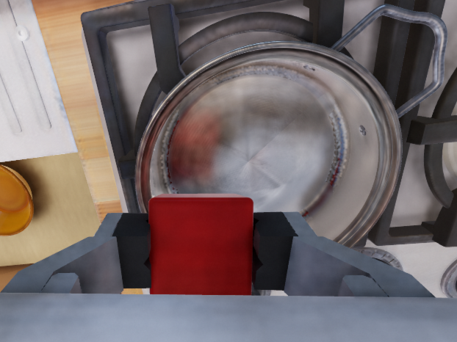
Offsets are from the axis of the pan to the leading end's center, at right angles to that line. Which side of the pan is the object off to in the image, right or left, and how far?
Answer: Left, 27.2 mm
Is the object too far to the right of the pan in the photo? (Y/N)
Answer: N
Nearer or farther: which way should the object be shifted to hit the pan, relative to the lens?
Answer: Nearer
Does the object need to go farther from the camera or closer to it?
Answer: Closer to the camera, by 6.9 mm.
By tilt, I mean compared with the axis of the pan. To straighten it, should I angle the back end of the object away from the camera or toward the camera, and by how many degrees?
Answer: Away from the camera, 22 degrees
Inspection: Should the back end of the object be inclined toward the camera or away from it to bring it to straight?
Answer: The back end should be inclined 22° away from the camera.
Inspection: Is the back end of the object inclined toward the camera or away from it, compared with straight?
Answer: The back end is inclined 22° toward the camera.
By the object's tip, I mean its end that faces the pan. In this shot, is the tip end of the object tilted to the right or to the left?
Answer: It's tilted to the left.
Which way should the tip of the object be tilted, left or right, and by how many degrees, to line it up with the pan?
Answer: Right, 6 degrees
